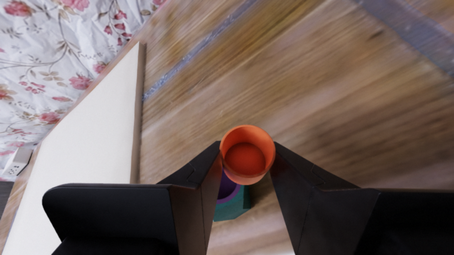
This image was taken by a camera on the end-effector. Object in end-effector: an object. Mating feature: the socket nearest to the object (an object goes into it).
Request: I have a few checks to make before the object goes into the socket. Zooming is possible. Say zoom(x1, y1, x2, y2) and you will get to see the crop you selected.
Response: zoom(160, 75, 340, 255)
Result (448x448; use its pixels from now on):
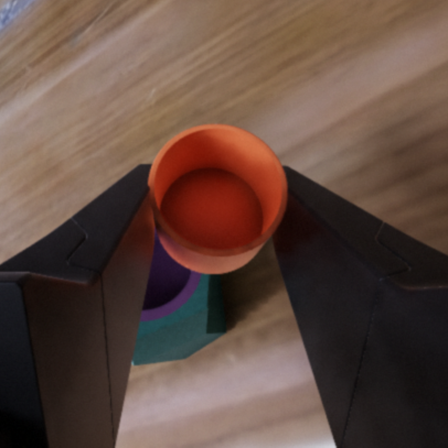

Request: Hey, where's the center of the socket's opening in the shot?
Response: [142, 260]

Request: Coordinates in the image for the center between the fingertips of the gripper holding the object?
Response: [203, 184]

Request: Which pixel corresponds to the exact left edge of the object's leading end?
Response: [155, 220]

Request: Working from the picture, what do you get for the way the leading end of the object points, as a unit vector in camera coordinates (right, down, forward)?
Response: [0.03, 0.44, 0.90]

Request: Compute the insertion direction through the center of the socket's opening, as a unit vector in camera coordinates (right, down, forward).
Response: [0.03, 0.68, 0.73]

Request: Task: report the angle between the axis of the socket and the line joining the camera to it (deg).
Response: 28°

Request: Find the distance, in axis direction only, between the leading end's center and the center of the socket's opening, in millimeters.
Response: 34 mm

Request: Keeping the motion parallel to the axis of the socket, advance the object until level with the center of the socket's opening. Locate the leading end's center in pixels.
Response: [206, 277]

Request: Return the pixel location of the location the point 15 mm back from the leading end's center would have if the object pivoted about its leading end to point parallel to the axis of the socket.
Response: [212, 182]

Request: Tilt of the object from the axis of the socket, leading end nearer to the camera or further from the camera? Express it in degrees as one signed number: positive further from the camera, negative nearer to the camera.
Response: 17

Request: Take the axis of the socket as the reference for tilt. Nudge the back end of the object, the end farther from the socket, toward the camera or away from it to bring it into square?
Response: Away from it

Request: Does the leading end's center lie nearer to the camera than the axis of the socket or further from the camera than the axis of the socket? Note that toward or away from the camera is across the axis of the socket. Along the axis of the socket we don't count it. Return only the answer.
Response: Nearer

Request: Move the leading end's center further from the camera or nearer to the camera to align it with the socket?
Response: Further
